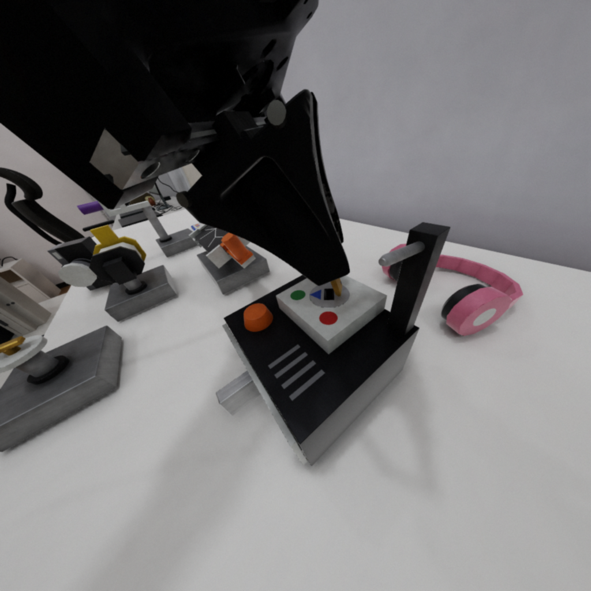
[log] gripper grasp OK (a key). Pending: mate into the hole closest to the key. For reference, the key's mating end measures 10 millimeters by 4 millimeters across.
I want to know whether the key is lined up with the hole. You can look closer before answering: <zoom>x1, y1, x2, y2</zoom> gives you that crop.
<zoom>300, 230, 400, 330</zoom>
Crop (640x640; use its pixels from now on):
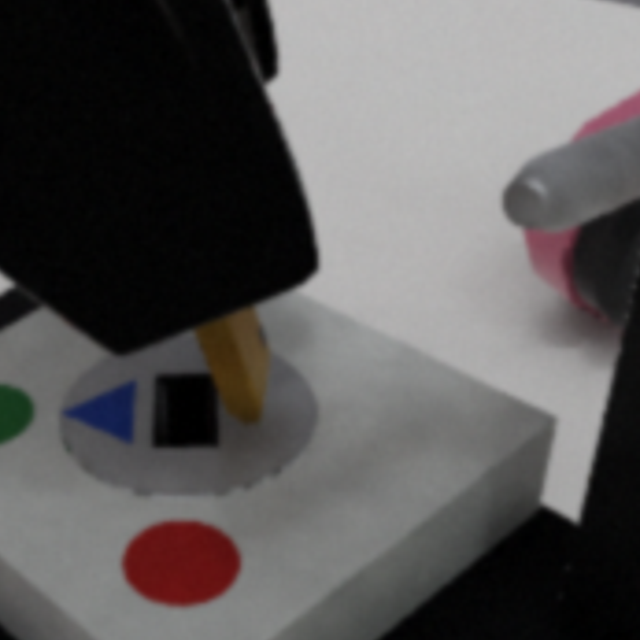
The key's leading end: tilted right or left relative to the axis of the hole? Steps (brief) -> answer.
Leading end at (256, 400)
10 mm back along its center line: (231, 336)
If it were straight, that would be at (256, 330)
The difference has a component of 24.8 px left
At about 9.27 px/mm, that's 24.8 / 9.27 = 2.7 mm
Its rear end leans asin(2.7 / 10) = 16° that way, so its leading end points right
=> Right
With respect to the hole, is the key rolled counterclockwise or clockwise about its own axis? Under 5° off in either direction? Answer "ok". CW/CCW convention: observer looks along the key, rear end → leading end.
Clockwise
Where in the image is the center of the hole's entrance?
(185, 409)
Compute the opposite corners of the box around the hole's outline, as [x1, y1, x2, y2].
[158, 376, 212, 443]
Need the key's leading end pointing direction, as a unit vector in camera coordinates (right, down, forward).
[0.41, 0.71, 0.57]
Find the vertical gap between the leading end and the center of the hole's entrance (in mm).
1.1 mm
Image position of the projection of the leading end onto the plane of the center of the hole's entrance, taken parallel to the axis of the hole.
(256, 407)
